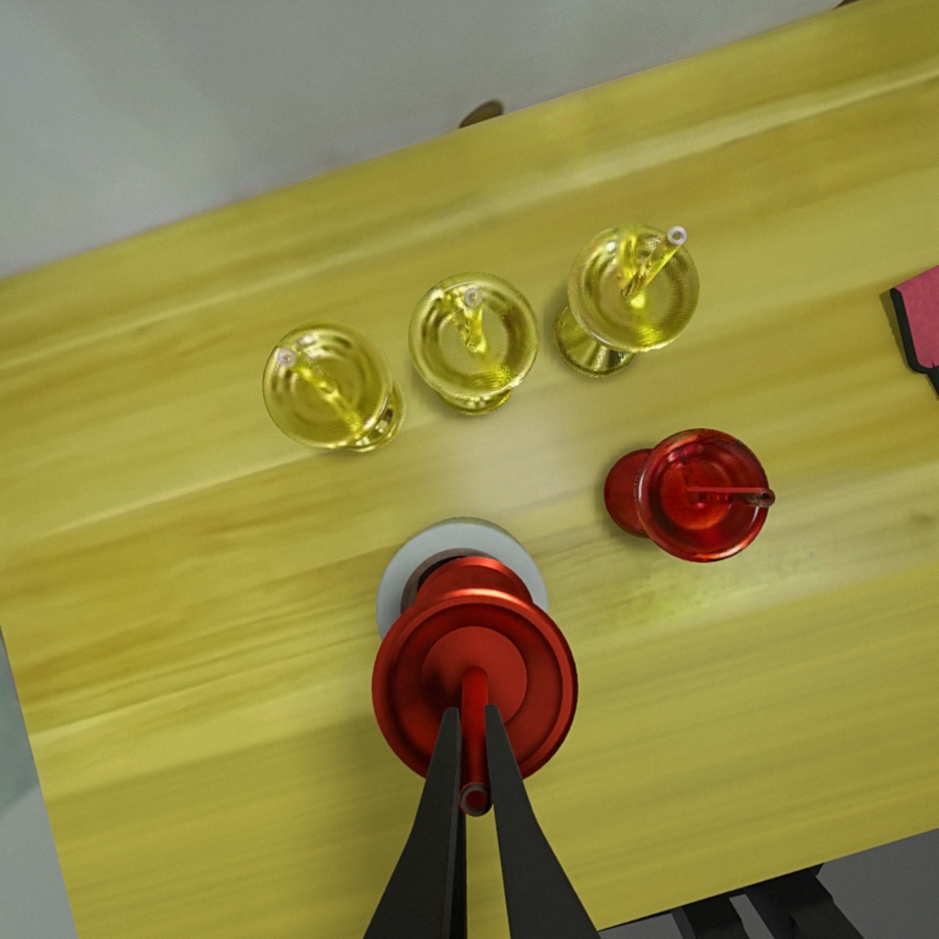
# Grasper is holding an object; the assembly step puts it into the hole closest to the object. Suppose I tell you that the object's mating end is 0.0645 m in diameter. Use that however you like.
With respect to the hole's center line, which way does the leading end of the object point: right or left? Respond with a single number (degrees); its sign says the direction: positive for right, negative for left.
-1

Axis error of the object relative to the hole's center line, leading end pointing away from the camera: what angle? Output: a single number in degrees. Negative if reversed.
-1

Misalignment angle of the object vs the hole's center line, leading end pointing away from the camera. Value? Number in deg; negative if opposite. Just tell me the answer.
-1

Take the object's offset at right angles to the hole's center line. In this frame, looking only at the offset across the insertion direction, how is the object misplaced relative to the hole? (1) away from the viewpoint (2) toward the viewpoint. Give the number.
2
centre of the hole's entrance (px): [461, 609]
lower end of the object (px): [473, 617]
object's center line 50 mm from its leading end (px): [474, 657]
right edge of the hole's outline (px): [515, 614]
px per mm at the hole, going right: 1.6
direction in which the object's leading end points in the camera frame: [0.01, 0.01, 1.00]
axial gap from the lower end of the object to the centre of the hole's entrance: 34.1 mm
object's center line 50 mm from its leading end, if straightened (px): [473, 655]
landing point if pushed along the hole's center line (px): [474, 599]
